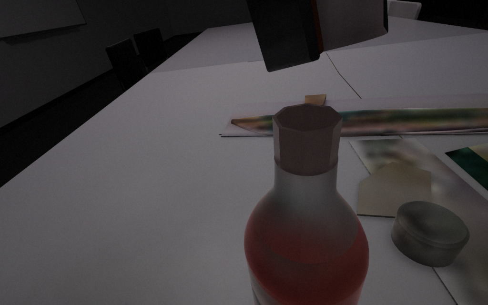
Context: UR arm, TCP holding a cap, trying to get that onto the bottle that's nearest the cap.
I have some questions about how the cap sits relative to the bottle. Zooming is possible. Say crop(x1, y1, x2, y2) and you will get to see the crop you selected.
crop(210, 0, 410, 200)
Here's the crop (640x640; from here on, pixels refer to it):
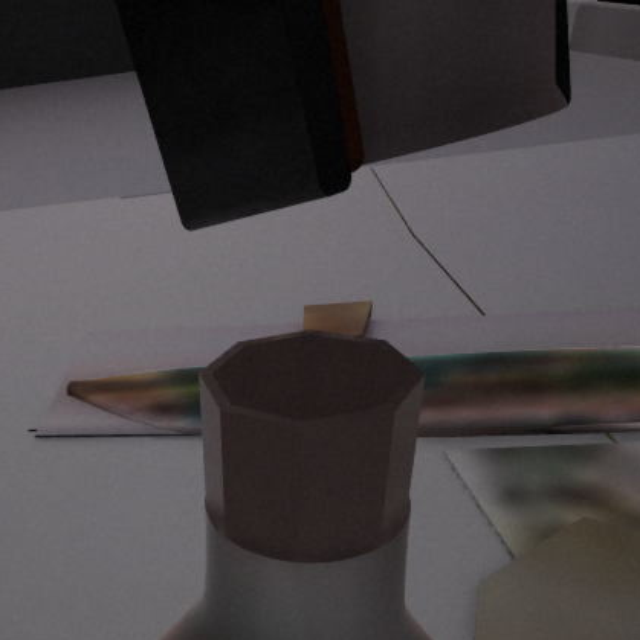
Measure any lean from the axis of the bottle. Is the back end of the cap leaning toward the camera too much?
No
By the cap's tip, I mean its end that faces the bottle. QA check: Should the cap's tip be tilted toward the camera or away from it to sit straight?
The tip should be tilted 8° away from the camera.
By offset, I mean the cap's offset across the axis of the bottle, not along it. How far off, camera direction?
4.4 mm too far from the camera.
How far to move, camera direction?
4.4 mm toward the camera.
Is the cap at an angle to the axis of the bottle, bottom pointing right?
yes
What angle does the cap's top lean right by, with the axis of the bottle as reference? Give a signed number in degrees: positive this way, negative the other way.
-9
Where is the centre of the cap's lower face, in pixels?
(378,148)
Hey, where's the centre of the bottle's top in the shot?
(308,373)
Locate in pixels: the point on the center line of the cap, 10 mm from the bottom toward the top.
(368,33)
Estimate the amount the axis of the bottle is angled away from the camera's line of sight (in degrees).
64
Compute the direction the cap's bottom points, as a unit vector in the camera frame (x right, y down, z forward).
[0.24, 0.89, 0.39]
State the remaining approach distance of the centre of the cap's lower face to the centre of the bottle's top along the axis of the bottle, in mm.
22.2 mm
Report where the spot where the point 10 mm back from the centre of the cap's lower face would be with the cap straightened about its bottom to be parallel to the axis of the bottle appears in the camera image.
(388,29)
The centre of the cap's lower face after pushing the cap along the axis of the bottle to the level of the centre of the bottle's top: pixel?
(362,356)
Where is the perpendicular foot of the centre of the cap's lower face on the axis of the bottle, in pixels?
(315,162)
